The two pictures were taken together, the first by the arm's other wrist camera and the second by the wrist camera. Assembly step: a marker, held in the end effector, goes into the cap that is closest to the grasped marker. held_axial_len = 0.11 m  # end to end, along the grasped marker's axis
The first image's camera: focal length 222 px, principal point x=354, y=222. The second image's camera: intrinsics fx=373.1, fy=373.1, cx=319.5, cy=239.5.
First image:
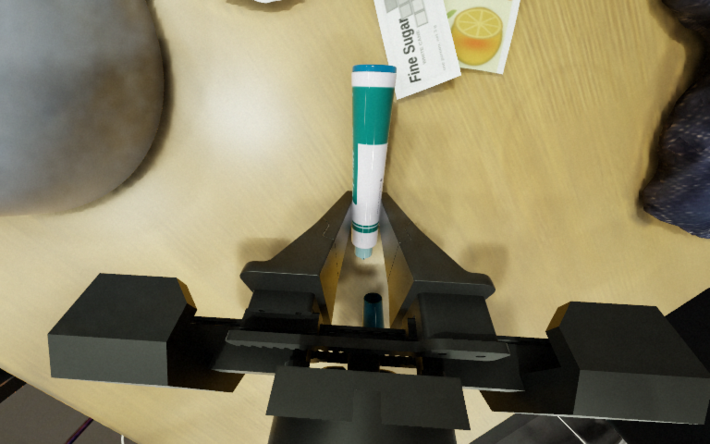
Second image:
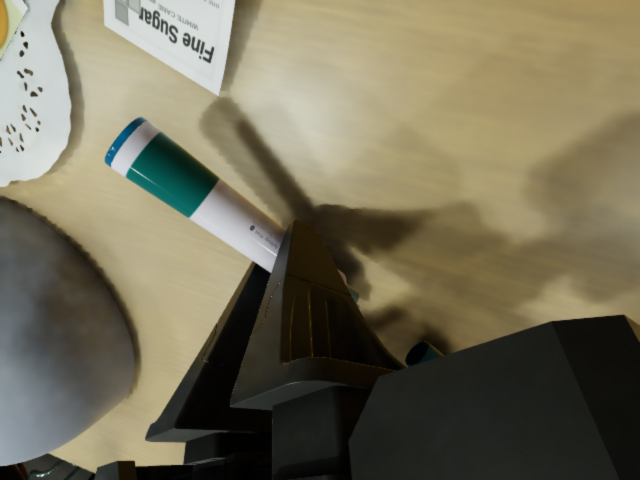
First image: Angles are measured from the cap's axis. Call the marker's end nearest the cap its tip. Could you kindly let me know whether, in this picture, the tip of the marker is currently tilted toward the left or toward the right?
The tip is tilted toward the left.

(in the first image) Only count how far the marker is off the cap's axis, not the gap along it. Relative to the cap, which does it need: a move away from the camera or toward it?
toward

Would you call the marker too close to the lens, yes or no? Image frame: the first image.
No

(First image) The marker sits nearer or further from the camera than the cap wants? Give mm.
Further, 1.7 mm.

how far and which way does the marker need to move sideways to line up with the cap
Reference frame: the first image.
6.2 mm right

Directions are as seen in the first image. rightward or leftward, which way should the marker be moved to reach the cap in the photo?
rightward

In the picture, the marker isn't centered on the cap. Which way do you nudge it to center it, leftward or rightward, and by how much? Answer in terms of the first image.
Rightward, 6.2 mm

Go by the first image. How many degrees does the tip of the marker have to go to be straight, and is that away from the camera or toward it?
15°, toward the camera

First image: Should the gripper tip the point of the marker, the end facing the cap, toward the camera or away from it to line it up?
Toward the camera
